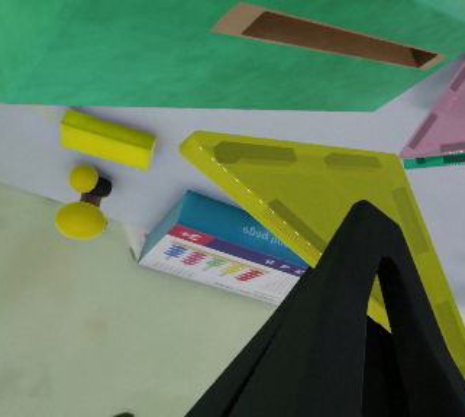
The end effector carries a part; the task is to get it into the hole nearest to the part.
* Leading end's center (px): [311, 149]
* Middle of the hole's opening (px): [362, 46]
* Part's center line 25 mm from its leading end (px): [344, 246]
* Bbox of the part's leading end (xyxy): [177, 128, 397, 161]
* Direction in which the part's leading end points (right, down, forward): [-0.32, -0.92, 0.22]

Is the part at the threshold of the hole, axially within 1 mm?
No
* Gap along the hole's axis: 16.7 mm
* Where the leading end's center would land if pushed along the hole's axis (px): [284, 87]

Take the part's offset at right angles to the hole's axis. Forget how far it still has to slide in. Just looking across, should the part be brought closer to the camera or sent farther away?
closer

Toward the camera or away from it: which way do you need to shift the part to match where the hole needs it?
Toward

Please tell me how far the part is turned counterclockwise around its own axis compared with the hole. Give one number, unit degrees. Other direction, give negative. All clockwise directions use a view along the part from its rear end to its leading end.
0

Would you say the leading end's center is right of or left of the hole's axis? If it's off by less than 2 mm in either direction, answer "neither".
Left

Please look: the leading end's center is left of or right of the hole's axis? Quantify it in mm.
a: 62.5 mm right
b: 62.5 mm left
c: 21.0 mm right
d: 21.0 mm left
d

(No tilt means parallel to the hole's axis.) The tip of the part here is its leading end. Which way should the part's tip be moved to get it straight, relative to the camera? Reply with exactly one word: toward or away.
toward

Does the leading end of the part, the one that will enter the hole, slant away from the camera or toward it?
away
